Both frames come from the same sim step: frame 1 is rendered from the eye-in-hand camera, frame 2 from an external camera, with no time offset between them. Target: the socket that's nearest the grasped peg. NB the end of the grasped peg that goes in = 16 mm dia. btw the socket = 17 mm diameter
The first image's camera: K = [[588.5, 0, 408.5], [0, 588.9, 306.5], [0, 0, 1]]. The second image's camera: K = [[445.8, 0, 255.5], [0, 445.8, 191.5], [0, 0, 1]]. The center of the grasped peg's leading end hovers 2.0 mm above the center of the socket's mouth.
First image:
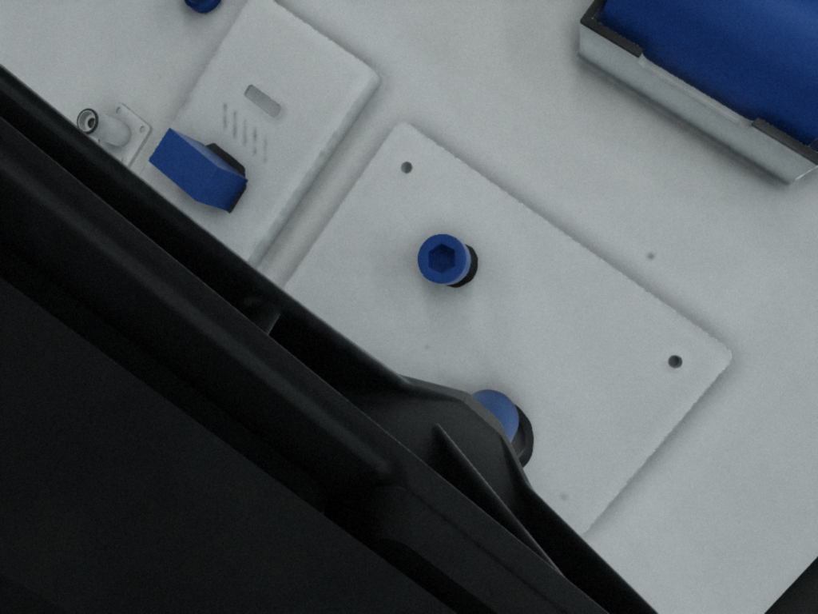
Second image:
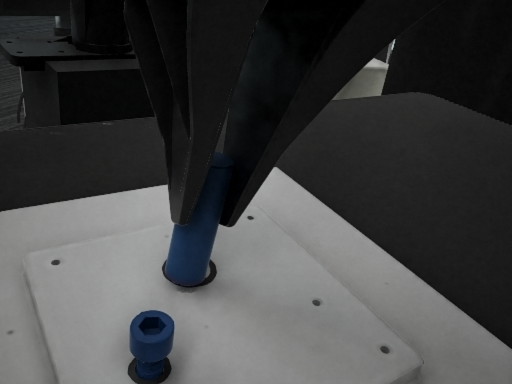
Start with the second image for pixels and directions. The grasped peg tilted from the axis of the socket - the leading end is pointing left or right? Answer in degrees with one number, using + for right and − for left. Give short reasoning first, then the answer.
Leading end at (185, 273)
30 mm back along its center line: (200, 207)
If it were straight, that would be at (191, 209)
The difference has a component of 9.0 px right
At about 2.78 px/mm, that's 9.0 / 2.78 = 3.2 mm
Its back end leans asin(3.2 / 30) = 6° that way, so its leading end points left
Final answer: -6

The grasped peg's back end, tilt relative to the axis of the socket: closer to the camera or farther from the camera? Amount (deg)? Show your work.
If it were straight, the grasped peg would be seen about 50° from end-on
It's seen about 55° from end-on
Its back end leans 55 - 50 = 5° farther from the camera, so its leading end points closer to the camera
Final answer: farther, 5°

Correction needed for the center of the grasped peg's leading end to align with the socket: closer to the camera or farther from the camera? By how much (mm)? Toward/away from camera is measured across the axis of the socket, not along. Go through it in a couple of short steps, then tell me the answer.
The second image: leading end at (185, 273), socket at (189, 268)
The first image: leading end at (489, 417), socket at (494, 437)
Let g be the gap along the axis, d the offset away from the second image's camera, and s the offset to the right in the second image
s ≈ -1.5 mm
In the second image it looks -2.1 mm out along the axis: 0.77 g + 0.64 d = -2.1
In the first image it looks -3.8 mm across the axis (right is positive): 0.82 d - 0.57 s = -3.8
Solving: g = 2.0 mm, d = -5.7 mm
Final answer: farther, 5.7 mm

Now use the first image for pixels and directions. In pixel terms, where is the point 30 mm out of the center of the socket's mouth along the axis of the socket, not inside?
(477, 463)

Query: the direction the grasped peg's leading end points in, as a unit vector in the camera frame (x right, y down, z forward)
[0.33, -0.11, 0.94]

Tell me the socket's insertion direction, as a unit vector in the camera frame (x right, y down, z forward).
[0.27, 0.02, 0.96]

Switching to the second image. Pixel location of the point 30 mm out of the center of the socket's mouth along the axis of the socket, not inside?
(195, 206)

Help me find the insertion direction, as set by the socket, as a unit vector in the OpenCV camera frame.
[-0.15, 0.86, 0.49]

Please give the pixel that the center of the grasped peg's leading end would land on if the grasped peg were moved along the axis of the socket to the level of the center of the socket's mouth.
(184, 277)

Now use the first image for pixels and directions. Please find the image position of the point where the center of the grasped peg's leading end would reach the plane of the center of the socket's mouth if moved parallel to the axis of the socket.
(490, 416)

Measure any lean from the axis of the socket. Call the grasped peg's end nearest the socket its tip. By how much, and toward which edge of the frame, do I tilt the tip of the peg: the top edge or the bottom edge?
7° toward the bottom edge

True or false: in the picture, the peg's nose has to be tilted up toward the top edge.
False
